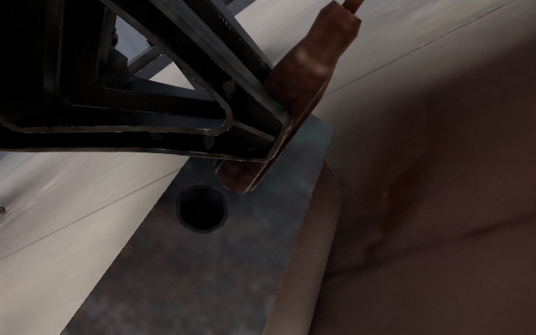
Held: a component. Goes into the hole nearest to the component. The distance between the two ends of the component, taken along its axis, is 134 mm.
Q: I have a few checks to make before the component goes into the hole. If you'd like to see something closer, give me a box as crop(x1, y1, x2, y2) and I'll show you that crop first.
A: crop(120, 0, 380, 260)
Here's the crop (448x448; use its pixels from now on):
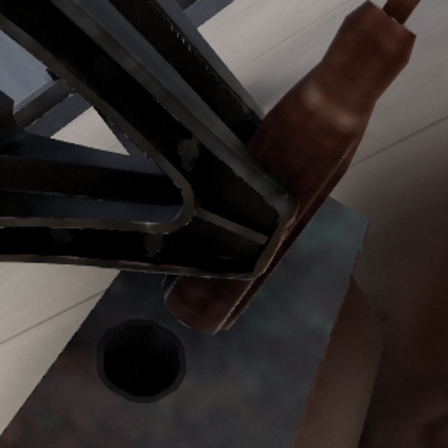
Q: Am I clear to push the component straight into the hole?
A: No. Tilt the component's rear end 6 deg left and 20 deg towards the camera, pivoting on its leading end. Move the component 4.2 mm left and 4.5 mm towards the camera. Then push it straight in.
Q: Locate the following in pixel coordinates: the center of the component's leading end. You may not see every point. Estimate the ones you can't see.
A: [192, 311]
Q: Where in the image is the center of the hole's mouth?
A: [142, 359]
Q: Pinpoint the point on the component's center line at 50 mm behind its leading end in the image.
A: [367, 53]
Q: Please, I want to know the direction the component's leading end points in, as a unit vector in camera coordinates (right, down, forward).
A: [-0.52, 0.69, 0.51]
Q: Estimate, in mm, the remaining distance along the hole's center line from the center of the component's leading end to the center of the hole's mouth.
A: 15.6 mm
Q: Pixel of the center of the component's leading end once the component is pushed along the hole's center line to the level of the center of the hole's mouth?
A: [171, 350]
